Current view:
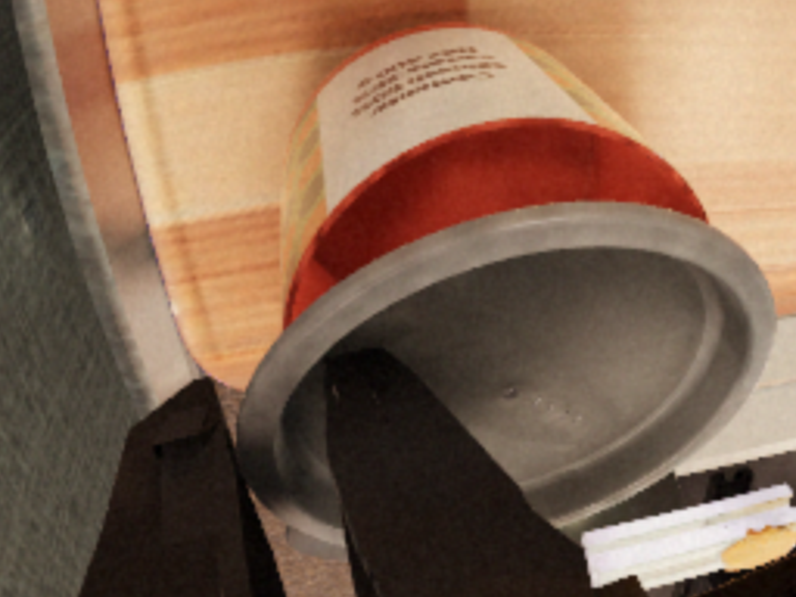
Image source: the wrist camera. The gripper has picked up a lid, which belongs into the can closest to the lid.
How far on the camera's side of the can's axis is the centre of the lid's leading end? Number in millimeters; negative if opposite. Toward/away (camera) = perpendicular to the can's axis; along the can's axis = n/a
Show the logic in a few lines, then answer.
Leading end at (508, 385), can at (513, 334)
Gap along the axis ≈ 12.9 mm
Pushed straight in, it lands at (484, 325)
Its miss has a component of 20.0 px nearer to the camera
Scale that way ≈ 5.61 px/mm
Offset = 20.0 / 5.61 = 3.6 mm
Answer: +3.6
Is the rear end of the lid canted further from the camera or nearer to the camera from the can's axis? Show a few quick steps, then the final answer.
Leading end at (508, 385)
10 mm back along its center line: (531, 453)
If it were straight, that would be at (530, 442)
The difference has a component of 12.9 px further from the camera
At about 5.74 px/mm, that's 12.9 / 5.74 = 2.2 mm
Its rear end leans asin(2.2 / 10) = 13° that way, so its leading end points nearer to the camera
Answer: Further
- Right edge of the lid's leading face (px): (716, 309)
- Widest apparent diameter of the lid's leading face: 451 px
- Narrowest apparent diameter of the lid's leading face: 262 px
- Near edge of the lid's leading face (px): (437, 236)
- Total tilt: 13°
